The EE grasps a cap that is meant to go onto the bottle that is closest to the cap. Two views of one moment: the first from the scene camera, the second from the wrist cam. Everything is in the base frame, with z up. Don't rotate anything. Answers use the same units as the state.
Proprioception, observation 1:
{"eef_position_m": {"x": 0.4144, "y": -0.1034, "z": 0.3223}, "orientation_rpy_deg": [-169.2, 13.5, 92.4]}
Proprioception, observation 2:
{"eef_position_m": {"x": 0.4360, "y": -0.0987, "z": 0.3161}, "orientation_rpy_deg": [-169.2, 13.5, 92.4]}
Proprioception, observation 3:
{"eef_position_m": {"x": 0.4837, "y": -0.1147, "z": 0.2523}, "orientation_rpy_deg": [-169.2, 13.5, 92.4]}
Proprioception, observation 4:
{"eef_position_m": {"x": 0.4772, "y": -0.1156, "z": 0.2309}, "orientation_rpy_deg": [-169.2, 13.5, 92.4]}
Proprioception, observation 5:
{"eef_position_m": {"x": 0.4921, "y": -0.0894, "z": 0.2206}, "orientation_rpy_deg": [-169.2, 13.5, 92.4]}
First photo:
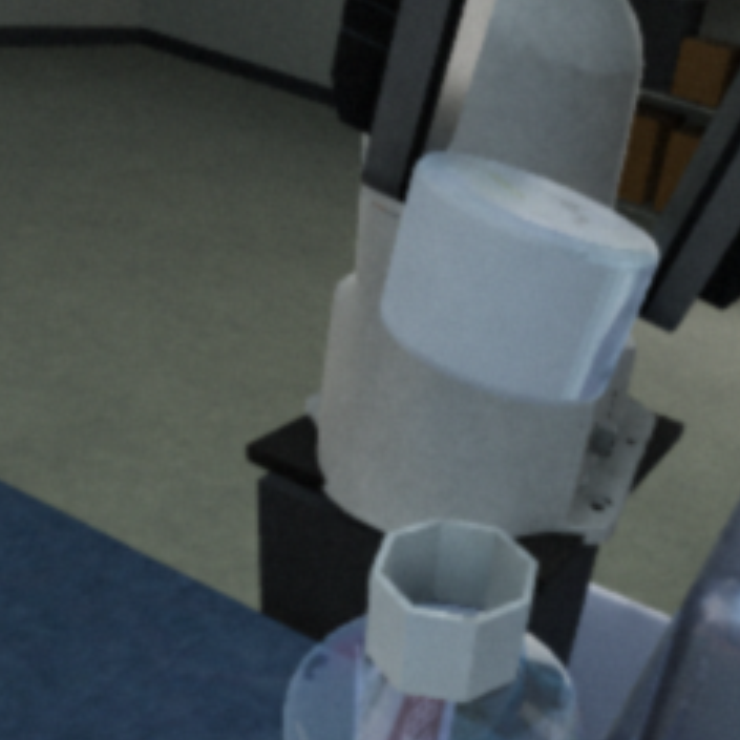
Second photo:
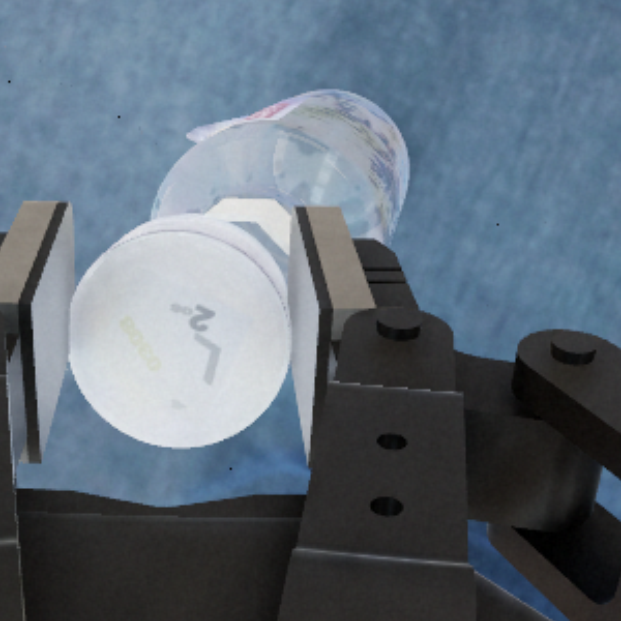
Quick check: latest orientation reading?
[-169.2, 13.5, 92.4]
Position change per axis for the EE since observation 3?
{"x": 0.0084, "y": 0.0253, "z": -0.0317}
